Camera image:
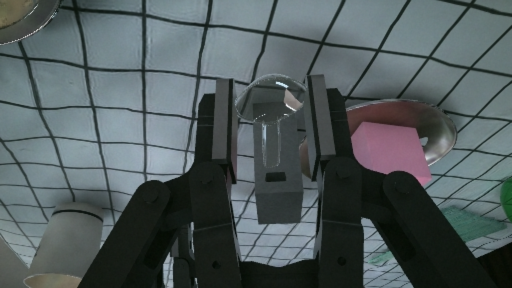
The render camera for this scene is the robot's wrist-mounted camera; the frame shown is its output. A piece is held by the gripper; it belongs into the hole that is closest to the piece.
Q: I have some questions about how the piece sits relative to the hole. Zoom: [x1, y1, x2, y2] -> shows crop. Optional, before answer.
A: [220, 120, 320, 220]
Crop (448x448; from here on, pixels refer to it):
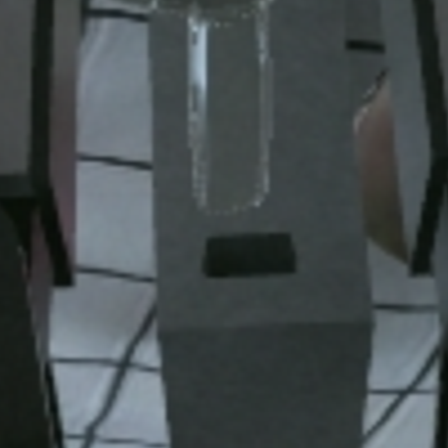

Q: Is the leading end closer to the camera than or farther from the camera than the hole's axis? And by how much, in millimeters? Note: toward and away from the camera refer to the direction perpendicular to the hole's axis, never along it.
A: Farther, 5.8 mm

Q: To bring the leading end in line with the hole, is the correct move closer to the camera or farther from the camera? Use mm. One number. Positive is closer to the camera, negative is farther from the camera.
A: 5.8

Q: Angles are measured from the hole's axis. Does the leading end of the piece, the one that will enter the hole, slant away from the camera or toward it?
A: away

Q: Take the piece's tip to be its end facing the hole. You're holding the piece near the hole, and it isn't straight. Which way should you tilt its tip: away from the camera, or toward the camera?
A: toward

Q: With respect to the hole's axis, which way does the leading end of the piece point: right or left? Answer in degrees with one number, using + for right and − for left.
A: 0

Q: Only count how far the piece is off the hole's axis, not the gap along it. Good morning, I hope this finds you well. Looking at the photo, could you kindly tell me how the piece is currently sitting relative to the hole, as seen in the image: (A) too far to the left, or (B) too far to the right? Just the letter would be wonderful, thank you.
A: A

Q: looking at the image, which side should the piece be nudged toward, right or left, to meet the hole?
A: right

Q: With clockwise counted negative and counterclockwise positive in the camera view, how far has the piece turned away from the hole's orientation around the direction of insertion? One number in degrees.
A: +8°
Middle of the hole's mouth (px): (249, 255)
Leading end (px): (230, 204)
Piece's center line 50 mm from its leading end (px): (228, 96)
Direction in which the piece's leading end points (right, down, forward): [0.04, 0.32, 0.95]
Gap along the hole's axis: 5.5 mm
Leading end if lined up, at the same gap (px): (249, 237)
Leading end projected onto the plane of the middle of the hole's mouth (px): (231, 222)
